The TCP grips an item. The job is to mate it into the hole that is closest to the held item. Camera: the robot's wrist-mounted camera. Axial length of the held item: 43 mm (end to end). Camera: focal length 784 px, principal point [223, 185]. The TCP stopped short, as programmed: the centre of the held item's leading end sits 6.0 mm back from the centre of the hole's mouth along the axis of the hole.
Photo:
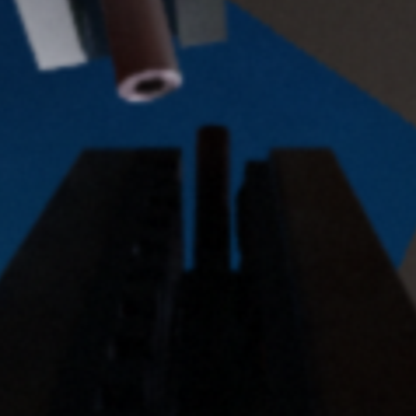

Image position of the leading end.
[213, 128]
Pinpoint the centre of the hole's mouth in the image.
[149, 84]
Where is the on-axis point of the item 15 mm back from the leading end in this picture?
[211, 279]
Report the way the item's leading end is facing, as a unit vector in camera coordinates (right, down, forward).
[0.00, -0.93, 0.37]
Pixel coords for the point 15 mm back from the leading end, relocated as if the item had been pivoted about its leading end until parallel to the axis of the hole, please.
[242, 278]
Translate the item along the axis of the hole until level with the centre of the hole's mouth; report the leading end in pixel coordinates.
[202, 74]
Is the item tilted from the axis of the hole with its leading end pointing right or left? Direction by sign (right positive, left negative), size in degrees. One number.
10.7
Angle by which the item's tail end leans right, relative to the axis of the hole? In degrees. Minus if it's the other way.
-10.7
